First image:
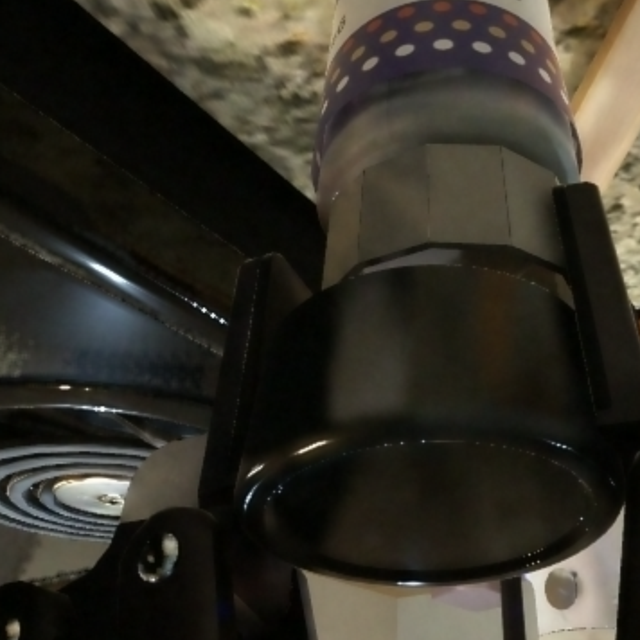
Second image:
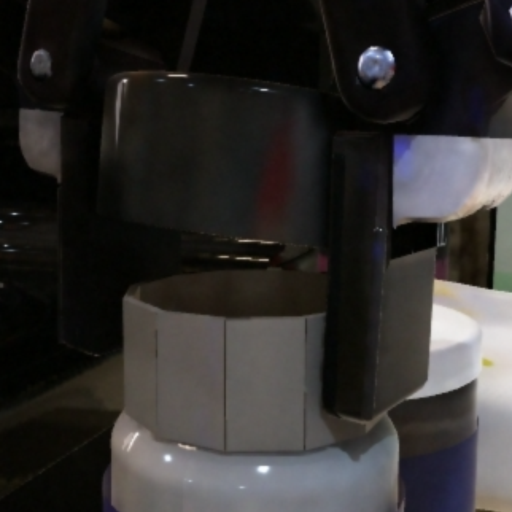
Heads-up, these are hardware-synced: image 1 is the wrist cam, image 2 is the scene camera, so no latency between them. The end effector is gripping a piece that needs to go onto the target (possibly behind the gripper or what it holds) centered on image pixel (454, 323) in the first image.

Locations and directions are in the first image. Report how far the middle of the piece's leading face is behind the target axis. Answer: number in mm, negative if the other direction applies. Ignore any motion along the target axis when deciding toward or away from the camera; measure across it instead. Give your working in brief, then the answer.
The first image: leading end at [433, 369], target at [454, 323]
The second image: leading end at [248, 236], target at [259, 289]
Let g be the gap along the axis, d the offset away from the first image's camera, and s the offset to the right in the first image
s ≈ -3.2 mm
In the first image it looks 6.3 mm out along the axis: 0.86 g + 0.51 d + 0.01 s = 6.3
In the second image it looks -1.6 mm across the axis (right is positive): -0.78 d + 0.63 s = -1.6
Solving: g = 7.7 mm, d = -0.5 mm
=> -0.5

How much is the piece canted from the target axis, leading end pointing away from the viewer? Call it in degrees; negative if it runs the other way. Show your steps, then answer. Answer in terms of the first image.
Leading end at [433, 369]
20 mm back along its center line: [432, 514]
If it were straight, that would be at [435, 522]
The difference has a component of 6.2 px toward the viewer
At about 2.43 px/mm, that's 6.2 / 2.43 = 2.6 mm
Its rear end leans asin(2.6 / 20) = 7° that way, so its leading end points away from the viewer
=> 7

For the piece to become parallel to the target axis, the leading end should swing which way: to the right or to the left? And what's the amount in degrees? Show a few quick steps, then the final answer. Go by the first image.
Leading end at [433, 369]
20 mm back along its center line: [432, 514]
If it were straight, that would be at [435, 522]
The difference has a component of 2.3 px to the left
At about 8.49 px/mm, that's 2.3 / 8.49 = 0.3 mm
Its rear end leans asin(0.3 / 20) = 1° that way, so its leading end points to the right
=> left, 1°

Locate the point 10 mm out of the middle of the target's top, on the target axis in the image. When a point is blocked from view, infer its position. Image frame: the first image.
[456, 386]

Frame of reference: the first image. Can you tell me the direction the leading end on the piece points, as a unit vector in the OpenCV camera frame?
[0.01, -0.70, 0.72]

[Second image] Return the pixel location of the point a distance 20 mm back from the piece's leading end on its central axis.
[261, 104]

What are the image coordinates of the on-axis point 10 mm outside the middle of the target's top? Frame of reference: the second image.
[259, 223]

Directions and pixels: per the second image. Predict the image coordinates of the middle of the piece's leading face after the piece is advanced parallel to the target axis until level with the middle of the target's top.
[248, 286]

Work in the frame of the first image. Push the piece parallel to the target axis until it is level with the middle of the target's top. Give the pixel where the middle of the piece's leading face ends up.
[432, 321]
